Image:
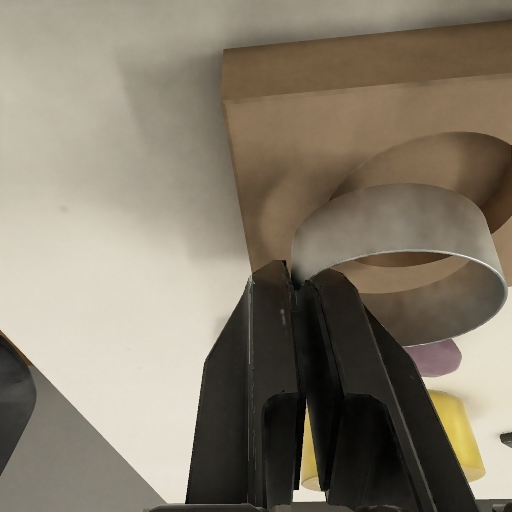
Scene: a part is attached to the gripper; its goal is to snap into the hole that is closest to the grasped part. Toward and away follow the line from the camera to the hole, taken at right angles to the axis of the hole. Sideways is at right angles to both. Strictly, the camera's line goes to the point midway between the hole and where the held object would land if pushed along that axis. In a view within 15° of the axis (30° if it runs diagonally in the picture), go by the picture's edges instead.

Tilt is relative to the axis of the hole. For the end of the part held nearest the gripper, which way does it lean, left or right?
left

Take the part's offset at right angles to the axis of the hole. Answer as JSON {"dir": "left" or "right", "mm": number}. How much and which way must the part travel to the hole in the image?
{"dir": "right", "mm": 11.0}

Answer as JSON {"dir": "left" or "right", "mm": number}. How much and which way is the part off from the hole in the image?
{"dir": "left", "mm": 11.0}

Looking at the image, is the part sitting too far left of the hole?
Yes
